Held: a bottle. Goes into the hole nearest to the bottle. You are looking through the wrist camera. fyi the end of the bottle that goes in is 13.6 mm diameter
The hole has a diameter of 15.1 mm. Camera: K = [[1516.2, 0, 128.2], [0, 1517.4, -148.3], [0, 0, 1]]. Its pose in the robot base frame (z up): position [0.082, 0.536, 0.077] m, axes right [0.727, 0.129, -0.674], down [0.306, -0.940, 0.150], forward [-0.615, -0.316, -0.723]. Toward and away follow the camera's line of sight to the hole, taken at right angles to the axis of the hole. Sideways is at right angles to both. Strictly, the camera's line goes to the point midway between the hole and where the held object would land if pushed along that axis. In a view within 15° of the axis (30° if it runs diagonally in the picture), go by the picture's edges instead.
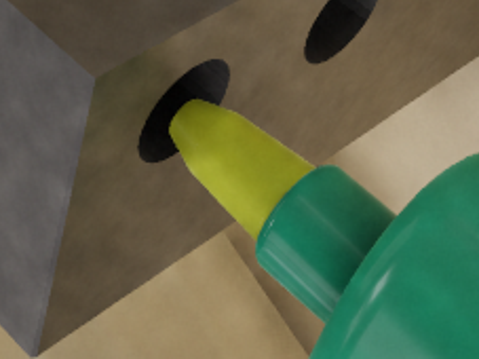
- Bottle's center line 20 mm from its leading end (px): (316, 230)
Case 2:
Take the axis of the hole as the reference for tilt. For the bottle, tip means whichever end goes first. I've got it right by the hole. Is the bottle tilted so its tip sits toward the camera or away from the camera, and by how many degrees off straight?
Tip toward the camera, 3°
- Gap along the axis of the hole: 2.5 mm
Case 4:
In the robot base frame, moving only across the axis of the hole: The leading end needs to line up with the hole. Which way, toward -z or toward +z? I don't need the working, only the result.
-z
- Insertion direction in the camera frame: [-0.68, -0.52, 0.52]
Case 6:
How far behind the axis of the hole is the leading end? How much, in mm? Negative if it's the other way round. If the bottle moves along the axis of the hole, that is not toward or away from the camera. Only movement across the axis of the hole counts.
-5.1
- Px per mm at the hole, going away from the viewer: 3.5
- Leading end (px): (183, 115)
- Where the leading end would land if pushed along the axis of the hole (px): (168, 102)
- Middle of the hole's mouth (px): (184, 111)
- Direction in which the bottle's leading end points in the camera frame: [-0.69, -0.53, 0.49]
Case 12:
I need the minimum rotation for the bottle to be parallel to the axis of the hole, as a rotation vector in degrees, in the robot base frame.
[-1, -2, 1]
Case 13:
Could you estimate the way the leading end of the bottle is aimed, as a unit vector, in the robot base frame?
[-0.97, 0.26, 0.04]
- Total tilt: 3°
